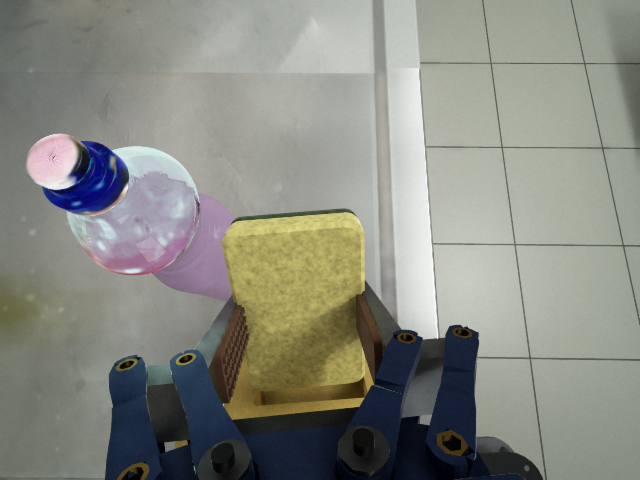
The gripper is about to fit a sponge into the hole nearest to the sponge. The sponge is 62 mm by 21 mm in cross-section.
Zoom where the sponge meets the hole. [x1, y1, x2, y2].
[160, 140, 470, 450]
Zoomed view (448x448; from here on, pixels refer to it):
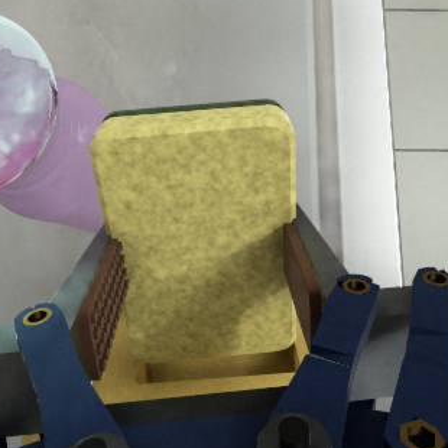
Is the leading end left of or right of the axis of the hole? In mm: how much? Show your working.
Leading end at [215, 338], hole at [218, 358]
Gap along the axis ≈ 7.3 mm
Pushed straight in, it lands at [216, 354]
Its miss has a component of 1.3 px left
Scale that way ≈ 2.5 px/mm
Offset = 1.3 / 2.5 = 0.5 mm
Answer: Left, 0.5 mm
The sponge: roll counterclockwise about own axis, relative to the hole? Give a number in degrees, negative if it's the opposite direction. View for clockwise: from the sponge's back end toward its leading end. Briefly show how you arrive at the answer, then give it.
Across its leading end, its midline runs from [144, 345] to [285, 332]
Matched to the hole, that would run from [144, 344] to [285, 333]
So it's rolled about 1° counterclockwise
Answer: +1
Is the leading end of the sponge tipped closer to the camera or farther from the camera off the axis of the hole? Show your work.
If it were straight, the sponge would be seen about 55° from end-on
It's seen about 43° from end-on
Its back end leans 55 - 43 = 12° closer to the camera, so its leading end points farther from the camera
Answer: Farther
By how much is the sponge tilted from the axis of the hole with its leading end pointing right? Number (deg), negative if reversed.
+1
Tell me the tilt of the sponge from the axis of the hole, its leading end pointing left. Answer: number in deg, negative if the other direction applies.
-1
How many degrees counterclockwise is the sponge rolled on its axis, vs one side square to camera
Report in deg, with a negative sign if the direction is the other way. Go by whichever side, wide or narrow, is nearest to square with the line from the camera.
-3
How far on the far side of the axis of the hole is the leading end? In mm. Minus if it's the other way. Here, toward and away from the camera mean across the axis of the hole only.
+2.2
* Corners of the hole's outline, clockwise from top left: [143, 346], [292, 334], [302, 371], [133, 384]
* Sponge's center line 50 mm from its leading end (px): [204, 235]
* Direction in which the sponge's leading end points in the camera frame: [0.06, 0.91, 0.41]
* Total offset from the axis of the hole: 2.2 mm
